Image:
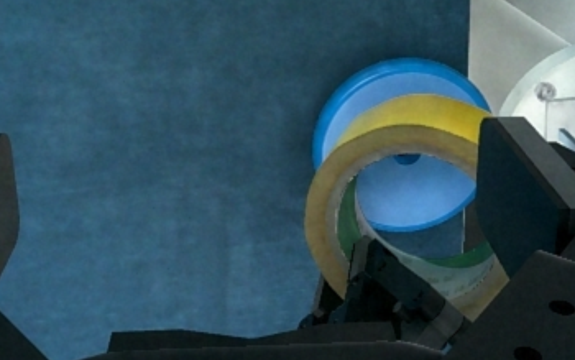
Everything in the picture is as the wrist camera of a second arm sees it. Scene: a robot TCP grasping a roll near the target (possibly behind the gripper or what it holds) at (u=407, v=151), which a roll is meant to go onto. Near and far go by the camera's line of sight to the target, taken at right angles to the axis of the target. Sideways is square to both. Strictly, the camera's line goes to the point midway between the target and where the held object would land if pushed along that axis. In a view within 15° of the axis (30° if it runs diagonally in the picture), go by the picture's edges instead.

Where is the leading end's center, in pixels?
(428,191)

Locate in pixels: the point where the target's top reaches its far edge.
(444,221)

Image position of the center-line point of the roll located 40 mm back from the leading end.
(416,224)

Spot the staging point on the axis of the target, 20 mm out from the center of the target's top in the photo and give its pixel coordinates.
(414,166)

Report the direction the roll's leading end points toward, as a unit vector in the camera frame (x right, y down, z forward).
[0.33, -0.21, 0.92]

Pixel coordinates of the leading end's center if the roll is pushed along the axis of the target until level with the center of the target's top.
(406,152)

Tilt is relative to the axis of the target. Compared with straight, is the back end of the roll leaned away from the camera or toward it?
Toward the camera

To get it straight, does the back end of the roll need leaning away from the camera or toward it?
Away from the camera

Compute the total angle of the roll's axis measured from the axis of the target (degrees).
22°
